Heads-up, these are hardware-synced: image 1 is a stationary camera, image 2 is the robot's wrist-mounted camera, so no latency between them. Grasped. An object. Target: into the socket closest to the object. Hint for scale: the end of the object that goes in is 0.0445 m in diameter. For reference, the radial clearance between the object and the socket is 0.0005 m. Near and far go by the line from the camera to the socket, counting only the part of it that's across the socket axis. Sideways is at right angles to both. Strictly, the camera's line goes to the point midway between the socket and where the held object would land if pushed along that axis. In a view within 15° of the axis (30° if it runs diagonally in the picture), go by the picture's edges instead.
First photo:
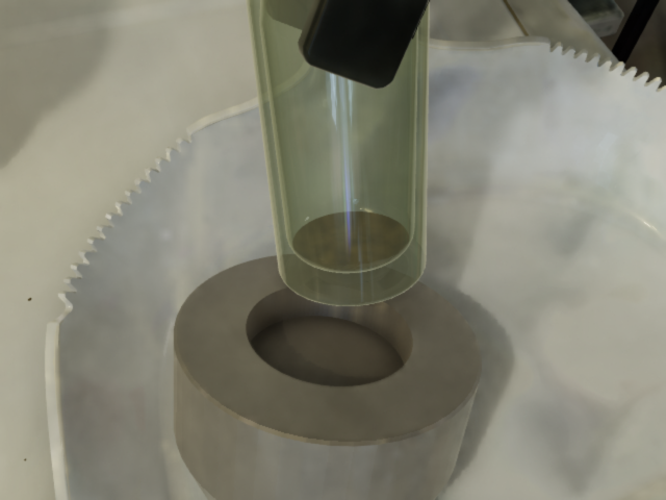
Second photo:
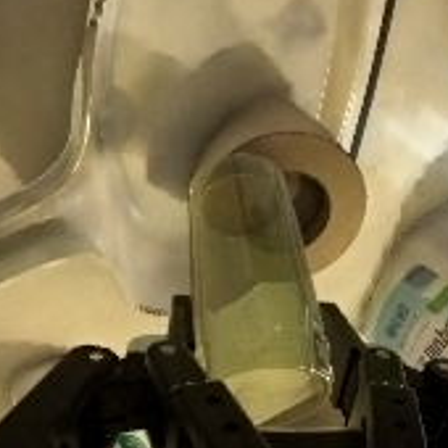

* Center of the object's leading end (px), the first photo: (352, 265)
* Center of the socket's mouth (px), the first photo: (330, 329)
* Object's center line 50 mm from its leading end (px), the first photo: (343, 108)
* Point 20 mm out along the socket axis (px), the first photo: (338, 267)
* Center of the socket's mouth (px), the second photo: (285, 214)
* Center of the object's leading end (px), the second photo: (237, 193)
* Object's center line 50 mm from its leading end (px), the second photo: (249, 276)
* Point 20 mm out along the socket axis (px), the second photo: (294, 237)
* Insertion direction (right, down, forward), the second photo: [0.03, -0.61, 0.79]
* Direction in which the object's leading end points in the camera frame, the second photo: [0.04, -0.74, 0.67]
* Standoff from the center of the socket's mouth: 4.8 mm
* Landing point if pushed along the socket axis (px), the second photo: (236, 188)
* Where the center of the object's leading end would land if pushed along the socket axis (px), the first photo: (350, 279)
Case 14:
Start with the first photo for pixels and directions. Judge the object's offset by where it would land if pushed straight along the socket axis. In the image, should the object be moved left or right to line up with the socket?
Left
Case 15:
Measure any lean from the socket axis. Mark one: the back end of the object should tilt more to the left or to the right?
right
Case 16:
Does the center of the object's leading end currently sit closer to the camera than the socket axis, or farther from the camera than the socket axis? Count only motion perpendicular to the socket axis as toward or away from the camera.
Farther
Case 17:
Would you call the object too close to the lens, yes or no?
No
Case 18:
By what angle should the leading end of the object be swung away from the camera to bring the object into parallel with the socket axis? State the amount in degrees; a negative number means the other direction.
-3
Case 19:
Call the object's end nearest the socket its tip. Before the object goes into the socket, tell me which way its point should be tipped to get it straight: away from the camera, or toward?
Toward
